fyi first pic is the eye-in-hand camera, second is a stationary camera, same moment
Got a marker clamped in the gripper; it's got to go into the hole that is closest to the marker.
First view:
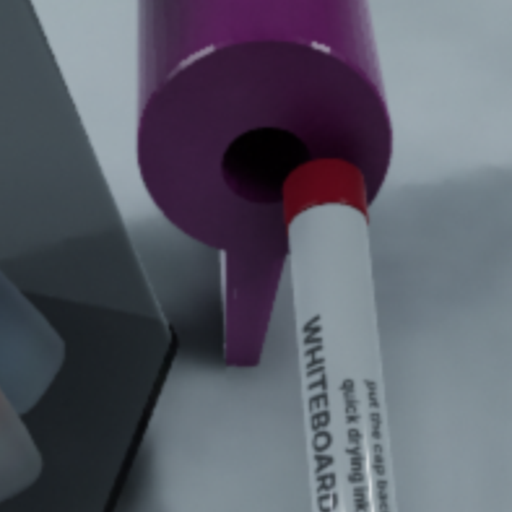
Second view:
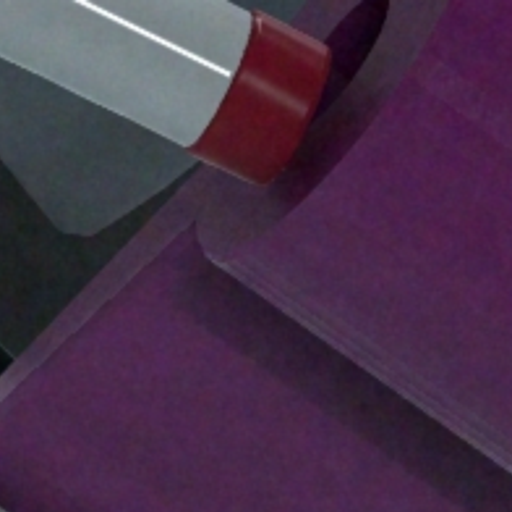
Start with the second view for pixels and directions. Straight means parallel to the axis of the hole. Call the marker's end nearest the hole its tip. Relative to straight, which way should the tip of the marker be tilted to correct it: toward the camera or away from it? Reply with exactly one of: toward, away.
away

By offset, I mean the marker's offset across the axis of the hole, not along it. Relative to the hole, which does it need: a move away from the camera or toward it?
away

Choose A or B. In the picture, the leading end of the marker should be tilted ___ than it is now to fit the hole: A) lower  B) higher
A

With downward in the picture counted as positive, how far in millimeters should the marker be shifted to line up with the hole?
-5.8 mm

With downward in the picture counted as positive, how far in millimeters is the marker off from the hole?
+5.8 mm
